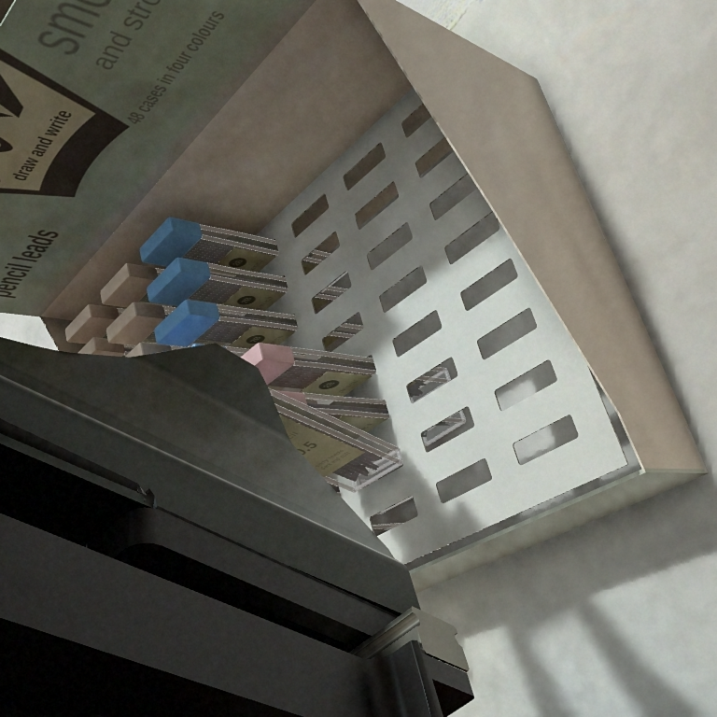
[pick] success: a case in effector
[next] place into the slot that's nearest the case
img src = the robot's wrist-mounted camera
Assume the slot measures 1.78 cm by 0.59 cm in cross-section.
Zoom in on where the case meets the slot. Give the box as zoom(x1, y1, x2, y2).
zoom(250, 350, 490, 590)
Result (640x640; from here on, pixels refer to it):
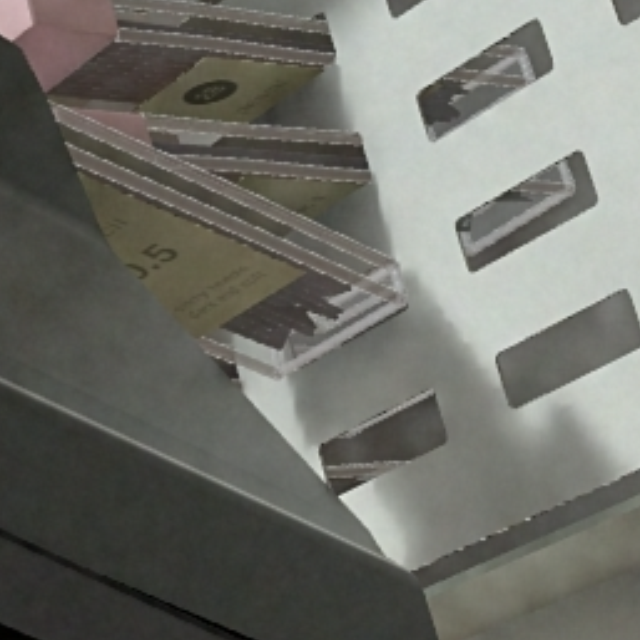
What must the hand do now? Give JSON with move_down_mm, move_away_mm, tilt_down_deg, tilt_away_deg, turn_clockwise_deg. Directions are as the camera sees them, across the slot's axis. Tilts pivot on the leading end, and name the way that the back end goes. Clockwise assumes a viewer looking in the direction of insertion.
{"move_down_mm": -0.8, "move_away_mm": 2.3, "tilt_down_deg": 15, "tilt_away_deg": 4, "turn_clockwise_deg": 6}
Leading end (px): x=339, y=322
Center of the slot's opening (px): x=344, y=313
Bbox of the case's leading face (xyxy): [268, 257, 413, 384]
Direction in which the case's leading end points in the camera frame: [0.64, 0.35, 0.68]
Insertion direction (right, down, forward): [0.72, 0.10, 0.69]
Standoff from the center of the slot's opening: 3 mm
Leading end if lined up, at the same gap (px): x=323, y=313
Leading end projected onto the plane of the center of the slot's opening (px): x=360, y=322
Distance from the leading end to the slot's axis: 2 mm
